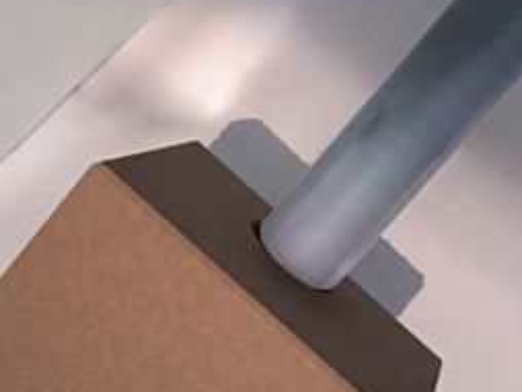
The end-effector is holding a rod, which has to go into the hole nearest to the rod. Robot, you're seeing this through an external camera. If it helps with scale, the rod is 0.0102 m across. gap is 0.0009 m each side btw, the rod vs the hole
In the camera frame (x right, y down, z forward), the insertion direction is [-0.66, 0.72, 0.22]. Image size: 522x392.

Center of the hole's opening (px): (293, 255)
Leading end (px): (293, 260)
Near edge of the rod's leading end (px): (283, 272)
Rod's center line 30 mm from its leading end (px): (484, 42)
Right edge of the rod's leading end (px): (330, 292)
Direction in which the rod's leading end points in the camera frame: [-0.65, 0.72, 0.24]
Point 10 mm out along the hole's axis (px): (351, 189)
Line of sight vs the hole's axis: 74°
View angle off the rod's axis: 73°
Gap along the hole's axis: 1 mm
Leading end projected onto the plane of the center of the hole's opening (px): (286, 268)
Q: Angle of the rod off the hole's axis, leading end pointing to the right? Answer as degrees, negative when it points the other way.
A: 0
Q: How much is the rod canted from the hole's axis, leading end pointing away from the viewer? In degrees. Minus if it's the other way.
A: 1
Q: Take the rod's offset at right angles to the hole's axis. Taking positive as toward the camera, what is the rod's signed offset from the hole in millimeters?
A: +6 mm
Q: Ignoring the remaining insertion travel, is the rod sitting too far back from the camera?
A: No.
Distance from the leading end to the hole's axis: 6 mm
